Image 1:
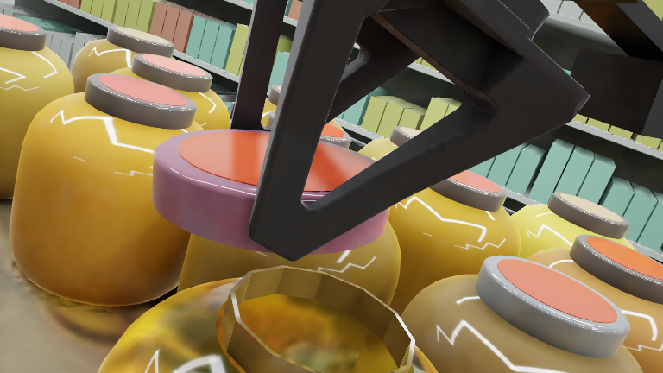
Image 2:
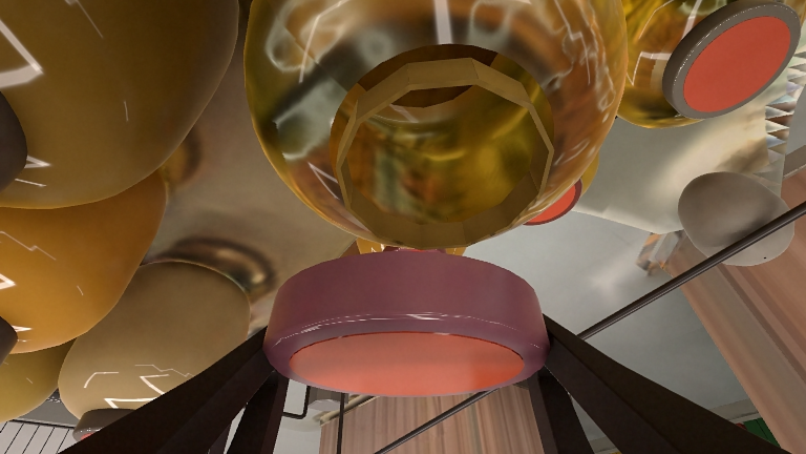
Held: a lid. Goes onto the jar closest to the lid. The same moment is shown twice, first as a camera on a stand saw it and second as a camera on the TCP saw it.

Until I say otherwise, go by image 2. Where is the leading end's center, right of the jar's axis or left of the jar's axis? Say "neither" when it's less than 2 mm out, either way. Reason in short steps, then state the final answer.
Leading end at (406, 316), jar at (443, 182)
Gap along the axis ≈ 29.5 mm
Pushed straight on, it lands at (403, 239)
Its miss has a component of 44.8 px left
Scale that way ≈ 3.18 px/mm
Offset = 44.8 / 3.18 = 14.1 mm
=> Left
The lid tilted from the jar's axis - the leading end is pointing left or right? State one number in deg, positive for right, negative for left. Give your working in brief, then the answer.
Leading end at (406, 316)
10 mm back along its center line: (406, 352)
If it were straight, that would be at (407, 350)
The difference has a component of 1.7 px left
At about 3.72 px/mm, that's 1.7 / 3.72 = 0.5 mm
Its back end leans asin(0.5 / 10) = 3° that way, so its leading end points right
=> 3
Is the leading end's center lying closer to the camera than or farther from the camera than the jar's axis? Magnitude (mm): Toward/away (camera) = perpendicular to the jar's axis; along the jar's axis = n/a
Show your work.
Image 2: leading end at (406, 316), jar at (443, 182)
Image 1: leading end at (272, 203), jar at (324, 316)
Let g be the gap along the axis, d the offset away from image 2's camera, and s the offset to the right in image 2
s ≈ -14.1 mm
In image 2 it looks 35.7 mm out along the axis: 0.65 g + 0.76 d + 0.07 s = 35.7
In image 1 it looks 26.5 mm out along the axis: 0.87 g - 0.23 d - 0.44 s = 26.5
Solving: g = 29.4 mm, d = 23.1 mm
=> Farther, 23.1 mm
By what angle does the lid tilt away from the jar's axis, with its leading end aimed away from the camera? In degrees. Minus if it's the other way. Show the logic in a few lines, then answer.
If it were straight, the lid would be seen about 60° from end-on
It's seen about 68° from end-on
Its back end leans 68 - 60 = 8° farther from the camera, so its leading end points closer to the camera
=> -8
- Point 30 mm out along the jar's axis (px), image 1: (354, 233)
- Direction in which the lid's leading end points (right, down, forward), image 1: [-0.16, 0.94, 0.30]
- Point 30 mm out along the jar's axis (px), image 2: (456, 263)
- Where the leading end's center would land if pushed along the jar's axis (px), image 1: (247, 283)
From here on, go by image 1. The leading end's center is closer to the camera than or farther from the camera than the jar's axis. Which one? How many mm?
Farther, 4.0 mm
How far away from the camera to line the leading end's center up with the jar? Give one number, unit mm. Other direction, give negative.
-4.0
